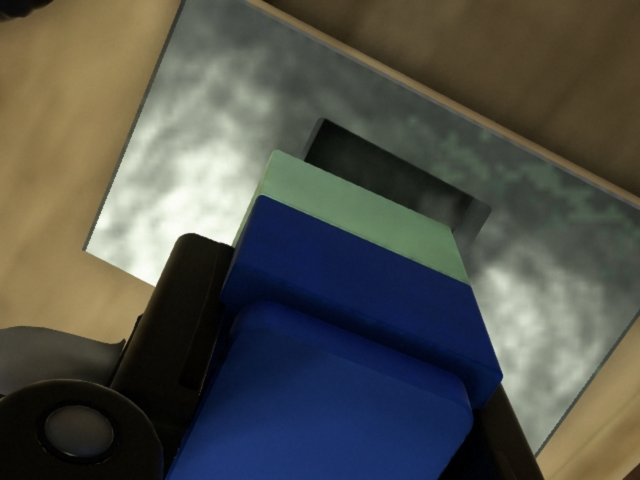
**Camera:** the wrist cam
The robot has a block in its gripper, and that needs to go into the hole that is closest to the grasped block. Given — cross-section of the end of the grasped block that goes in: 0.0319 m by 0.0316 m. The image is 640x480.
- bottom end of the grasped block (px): (323,269)
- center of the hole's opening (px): (361,244)
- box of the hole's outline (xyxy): [238, 115, 494, 362]
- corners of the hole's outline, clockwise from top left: (319,115), (494,206), (400,362), (238,279)
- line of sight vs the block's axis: 26°
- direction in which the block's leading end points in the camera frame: [0.02, -0.40, 0.91]
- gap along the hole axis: 7.1 mm
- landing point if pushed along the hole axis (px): (328,256)
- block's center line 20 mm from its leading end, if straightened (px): (307,316)
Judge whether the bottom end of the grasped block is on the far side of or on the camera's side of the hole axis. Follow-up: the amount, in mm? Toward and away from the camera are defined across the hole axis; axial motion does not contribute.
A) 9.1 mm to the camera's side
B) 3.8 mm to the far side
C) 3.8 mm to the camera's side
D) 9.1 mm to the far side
B
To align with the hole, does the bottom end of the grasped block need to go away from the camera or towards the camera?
towards
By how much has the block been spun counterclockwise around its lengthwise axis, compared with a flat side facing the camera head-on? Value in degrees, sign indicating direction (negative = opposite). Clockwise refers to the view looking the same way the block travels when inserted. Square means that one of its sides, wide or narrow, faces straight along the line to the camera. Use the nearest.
-23
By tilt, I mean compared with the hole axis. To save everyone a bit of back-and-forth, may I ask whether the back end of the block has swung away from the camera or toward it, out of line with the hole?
Away
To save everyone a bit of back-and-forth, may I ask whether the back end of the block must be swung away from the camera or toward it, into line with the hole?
Toward
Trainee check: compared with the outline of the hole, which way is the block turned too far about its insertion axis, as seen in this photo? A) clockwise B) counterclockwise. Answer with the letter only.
B
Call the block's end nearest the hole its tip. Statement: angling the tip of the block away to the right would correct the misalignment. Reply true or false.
true
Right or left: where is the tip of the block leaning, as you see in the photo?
left
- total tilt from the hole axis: 9°
